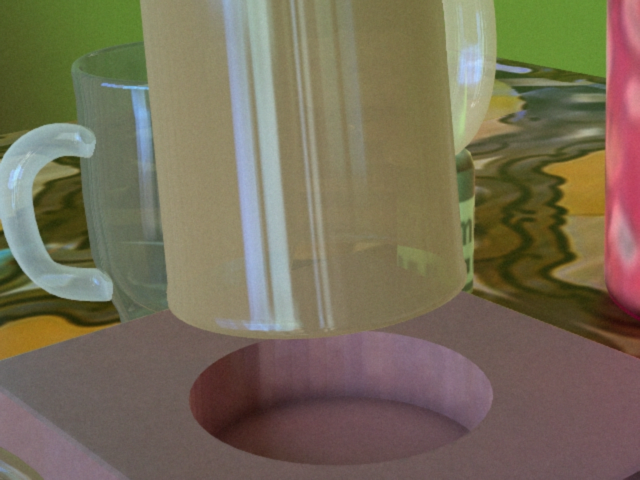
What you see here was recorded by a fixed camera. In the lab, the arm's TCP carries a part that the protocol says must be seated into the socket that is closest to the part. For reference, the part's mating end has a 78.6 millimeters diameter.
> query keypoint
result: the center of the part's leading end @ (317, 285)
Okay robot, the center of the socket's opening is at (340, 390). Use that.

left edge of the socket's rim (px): (189, 393)
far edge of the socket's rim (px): (338, 330)
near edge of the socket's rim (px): (343, 465)
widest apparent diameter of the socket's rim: 304 px
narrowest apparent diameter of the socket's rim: 135 px
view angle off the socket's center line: 64°
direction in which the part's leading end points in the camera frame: [0.09, 0.95, 0.29]
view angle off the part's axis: 71°
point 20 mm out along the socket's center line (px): (339, 321)
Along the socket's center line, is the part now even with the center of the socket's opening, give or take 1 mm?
no
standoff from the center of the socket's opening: 29 mm
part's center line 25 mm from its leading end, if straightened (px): (314, 195)
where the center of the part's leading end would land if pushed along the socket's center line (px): (319, 384)
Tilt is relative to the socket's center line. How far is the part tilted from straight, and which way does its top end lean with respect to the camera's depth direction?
3 degrees, top end away from the camera
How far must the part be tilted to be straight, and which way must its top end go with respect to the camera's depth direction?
3 degrees, top end toward the camera
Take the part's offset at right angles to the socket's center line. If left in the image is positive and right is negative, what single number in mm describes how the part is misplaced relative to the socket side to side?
+6 mm
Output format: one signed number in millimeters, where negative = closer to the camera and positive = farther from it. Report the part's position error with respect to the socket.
4
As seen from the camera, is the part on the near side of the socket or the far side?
far
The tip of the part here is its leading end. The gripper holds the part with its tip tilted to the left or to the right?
The tip is tilted to the right.
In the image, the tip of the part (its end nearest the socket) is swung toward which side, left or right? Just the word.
right
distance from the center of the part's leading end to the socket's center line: 7 mm
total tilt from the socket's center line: 5°
